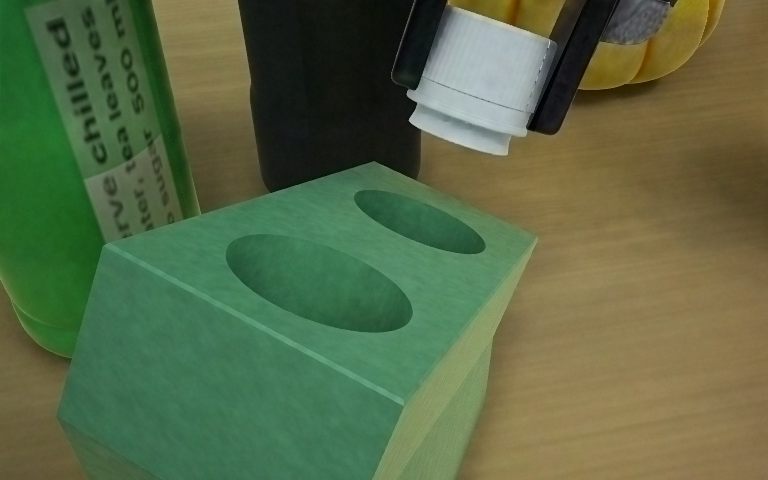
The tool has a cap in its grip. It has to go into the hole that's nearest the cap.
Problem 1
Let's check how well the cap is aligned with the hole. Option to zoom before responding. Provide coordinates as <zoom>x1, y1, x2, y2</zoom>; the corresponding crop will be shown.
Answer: <zoom>280, 0, 690, 410</zoom>
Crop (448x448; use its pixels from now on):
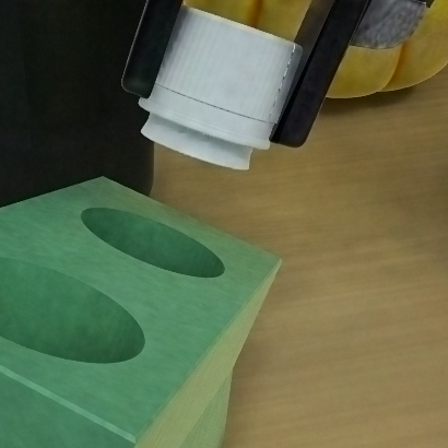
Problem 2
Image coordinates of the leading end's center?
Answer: [194, 150]
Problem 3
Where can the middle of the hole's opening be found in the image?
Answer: [153, 240]
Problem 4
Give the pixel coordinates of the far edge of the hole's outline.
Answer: [160, 222]
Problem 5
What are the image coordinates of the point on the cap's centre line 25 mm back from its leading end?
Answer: [233, 41]
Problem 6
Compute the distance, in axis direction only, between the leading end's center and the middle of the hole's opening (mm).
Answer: 19.9 mm
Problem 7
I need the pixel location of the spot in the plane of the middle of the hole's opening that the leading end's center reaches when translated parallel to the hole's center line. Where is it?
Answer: [161, 229]
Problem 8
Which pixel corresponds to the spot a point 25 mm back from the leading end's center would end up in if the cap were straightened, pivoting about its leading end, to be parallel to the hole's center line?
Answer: [238, 43]
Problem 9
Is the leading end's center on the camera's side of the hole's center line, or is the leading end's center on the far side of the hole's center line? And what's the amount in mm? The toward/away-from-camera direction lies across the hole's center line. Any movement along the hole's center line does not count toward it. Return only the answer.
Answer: Far side, 11.7 mm
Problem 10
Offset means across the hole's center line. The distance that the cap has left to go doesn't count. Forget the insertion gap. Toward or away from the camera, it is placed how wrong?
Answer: Too far away from the camera
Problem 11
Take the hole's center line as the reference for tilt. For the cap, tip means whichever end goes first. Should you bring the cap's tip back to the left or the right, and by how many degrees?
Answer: The left, 3°
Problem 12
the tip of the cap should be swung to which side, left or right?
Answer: left
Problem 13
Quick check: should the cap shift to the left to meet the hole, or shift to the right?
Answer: It should shift to the left.
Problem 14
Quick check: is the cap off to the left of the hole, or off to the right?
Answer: It's off to the right.
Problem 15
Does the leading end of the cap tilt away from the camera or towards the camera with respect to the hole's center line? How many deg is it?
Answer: Towards, 3°
